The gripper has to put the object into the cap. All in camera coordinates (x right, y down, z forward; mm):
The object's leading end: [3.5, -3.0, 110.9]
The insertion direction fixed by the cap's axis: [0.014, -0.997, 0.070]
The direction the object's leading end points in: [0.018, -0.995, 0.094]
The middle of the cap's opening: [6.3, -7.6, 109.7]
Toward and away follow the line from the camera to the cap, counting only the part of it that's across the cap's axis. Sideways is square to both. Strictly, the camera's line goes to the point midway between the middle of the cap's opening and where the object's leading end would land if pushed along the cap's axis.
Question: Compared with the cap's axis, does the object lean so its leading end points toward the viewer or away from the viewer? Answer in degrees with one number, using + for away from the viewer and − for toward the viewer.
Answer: 1.4

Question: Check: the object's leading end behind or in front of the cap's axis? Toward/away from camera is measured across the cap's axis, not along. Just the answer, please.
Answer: Behind

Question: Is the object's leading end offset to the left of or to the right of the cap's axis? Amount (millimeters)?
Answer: Left, 2.8 mm

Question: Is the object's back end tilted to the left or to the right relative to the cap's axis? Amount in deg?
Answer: Left, 0.2°
